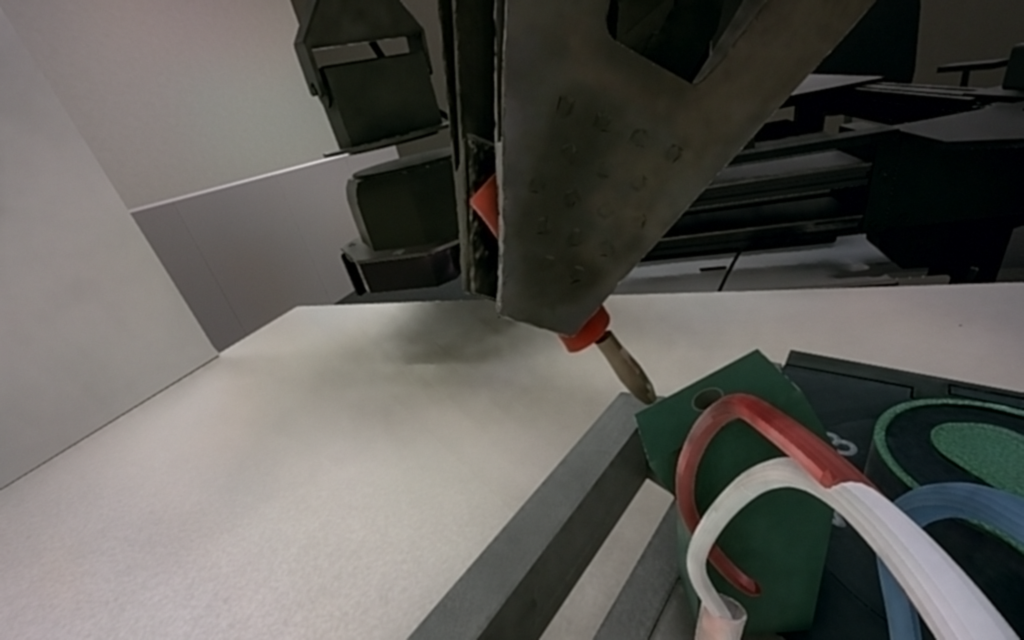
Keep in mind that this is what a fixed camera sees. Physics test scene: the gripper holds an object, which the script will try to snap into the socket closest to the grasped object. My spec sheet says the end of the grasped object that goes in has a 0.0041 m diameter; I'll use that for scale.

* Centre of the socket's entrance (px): (707, 399)
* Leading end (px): (650, 400)
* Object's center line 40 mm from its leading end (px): (510, 203)
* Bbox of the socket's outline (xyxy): [693, 388, 721, 410]
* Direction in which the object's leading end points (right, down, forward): [0.59, 0.76, 0.27]
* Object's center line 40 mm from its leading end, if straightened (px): (507, 205)
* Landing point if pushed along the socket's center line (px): (672, 429)
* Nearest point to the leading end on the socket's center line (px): (686, 369)

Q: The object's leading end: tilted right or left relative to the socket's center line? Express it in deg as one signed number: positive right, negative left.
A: -1

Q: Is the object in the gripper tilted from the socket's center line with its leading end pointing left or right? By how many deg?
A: Left, 1 degree

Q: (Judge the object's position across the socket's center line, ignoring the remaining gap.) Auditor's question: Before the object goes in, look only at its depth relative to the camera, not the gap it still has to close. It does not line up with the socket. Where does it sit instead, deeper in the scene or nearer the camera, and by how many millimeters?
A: Nearer the camera, 2 mm

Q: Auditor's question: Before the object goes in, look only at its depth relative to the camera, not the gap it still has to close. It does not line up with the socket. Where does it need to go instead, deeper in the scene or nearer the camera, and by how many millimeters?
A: Deeper in the scene, 2 mm
